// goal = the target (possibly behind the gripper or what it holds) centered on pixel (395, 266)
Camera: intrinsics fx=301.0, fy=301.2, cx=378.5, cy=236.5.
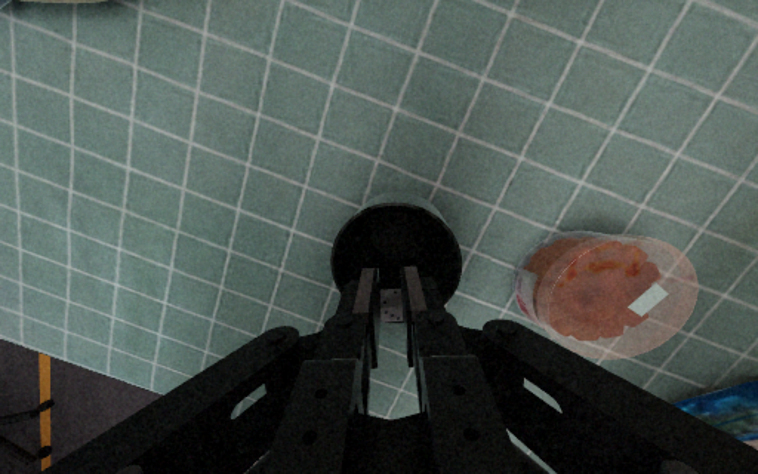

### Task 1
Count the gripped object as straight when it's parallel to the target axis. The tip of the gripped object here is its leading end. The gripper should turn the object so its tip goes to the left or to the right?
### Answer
So the tip goes to the right.

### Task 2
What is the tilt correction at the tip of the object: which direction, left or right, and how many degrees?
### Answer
Right, 7°

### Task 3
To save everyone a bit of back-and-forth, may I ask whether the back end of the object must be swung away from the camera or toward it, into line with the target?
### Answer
Toward
